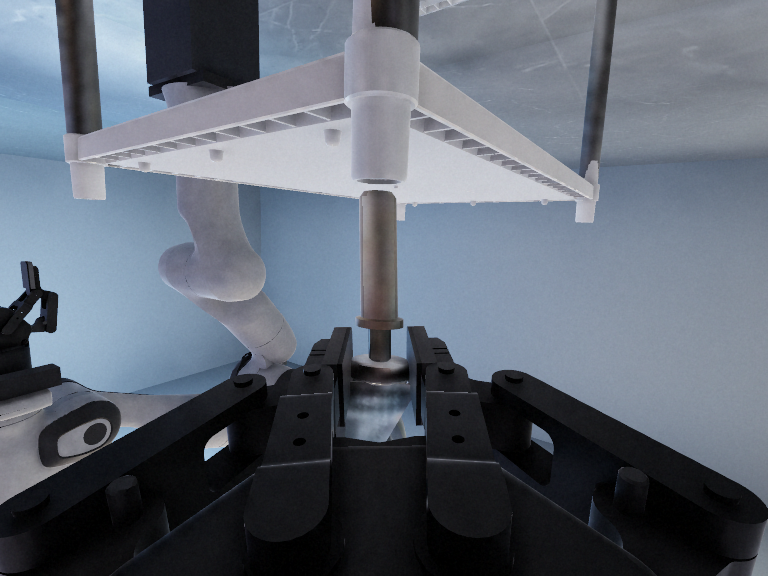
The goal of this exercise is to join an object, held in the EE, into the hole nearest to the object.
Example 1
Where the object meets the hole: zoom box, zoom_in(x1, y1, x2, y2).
zoom_in(330, 120, 520, 310)
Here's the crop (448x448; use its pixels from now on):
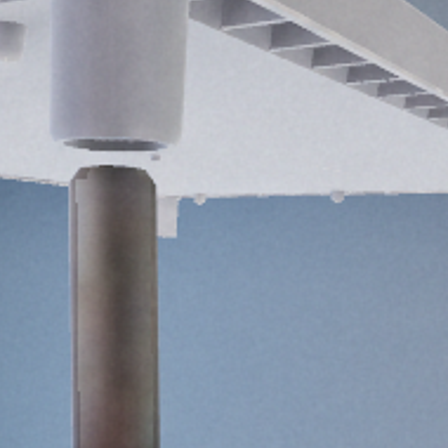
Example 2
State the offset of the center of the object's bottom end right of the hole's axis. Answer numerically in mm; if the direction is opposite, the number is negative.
0
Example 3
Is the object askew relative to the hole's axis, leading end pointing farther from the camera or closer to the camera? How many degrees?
0°
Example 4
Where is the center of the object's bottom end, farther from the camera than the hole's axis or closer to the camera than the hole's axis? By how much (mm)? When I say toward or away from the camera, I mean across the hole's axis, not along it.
Unclear from this view: somewhere between 3 mm closer and 10 mm farther. I'd look again from closer, or from another side.
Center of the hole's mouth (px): (115, 145)
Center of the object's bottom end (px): (112, 168)
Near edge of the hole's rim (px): (115, 138)
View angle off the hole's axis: 83°
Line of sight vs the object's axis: 85°
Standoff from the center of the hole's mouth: 3 mm
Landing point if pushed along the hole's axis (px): (113, 147)
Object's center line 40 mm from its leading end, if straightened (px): (105, 420)
